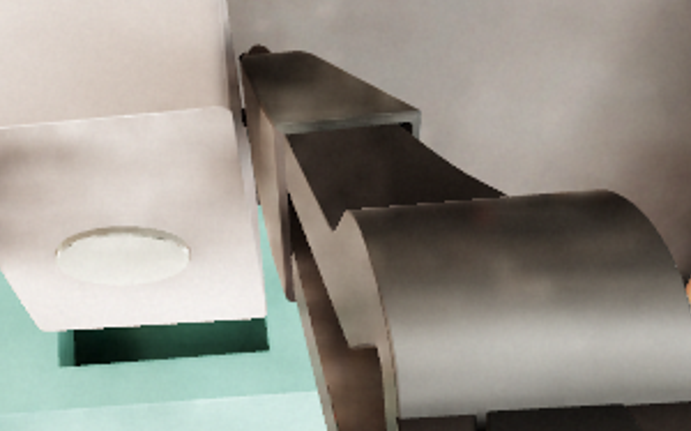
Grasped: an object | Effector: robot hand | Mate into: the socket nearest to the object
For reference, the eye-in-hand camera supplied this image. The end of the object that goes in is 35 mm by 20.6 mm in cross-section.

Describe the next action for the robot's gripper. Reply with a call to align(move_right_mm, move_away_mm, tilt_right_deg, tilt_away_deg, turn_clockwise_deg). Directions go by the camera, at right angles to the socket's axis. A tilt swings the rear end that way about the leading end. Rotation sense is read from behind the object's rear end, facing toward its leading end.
align(-0.6, 2.2, 1, 0, -1)

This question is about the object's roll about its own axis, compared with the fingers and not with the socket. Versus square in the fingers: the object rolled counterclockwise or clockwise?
clockwise
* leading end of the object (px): [149, 261]
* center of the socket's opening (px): [158, 298]
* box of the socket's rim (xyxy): [55, 231, 269, 367]
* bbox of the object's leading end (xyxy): [41, 192, 267, 332]
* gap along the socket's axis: 22 mm
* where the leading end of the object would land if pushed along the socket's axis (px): [165, 309]
